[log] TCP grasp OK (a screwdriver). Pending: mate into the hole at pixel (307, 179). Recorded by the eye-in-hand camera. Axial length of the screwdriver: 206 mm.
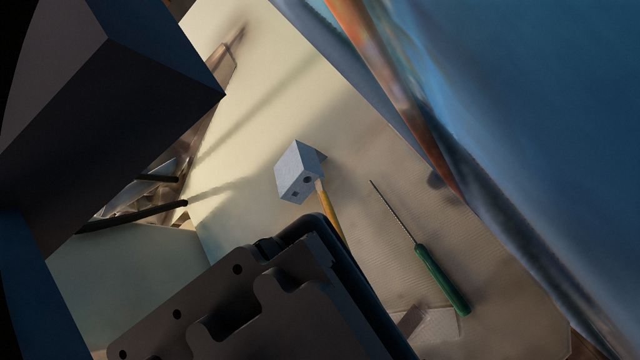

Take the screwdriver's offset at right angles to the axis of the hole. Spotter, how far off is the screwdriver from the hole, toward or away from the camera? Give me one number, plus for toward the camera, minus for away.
-1.7 mm
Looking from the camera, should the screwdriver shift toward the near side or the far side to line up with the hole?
Near side
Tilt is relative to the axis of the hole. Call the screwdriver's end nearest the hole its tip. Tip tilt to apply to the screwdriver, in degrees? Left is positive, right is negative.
-4°
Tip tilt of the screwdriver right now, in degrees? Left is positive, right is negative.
+4°
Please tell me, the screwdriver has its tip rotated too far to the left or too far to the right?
Too far to the left.
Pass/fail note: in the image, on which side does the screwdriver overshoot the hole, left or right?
Right
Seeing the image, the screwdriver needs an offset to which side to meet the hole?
The left
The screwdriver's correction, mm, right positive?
-7.0 mm
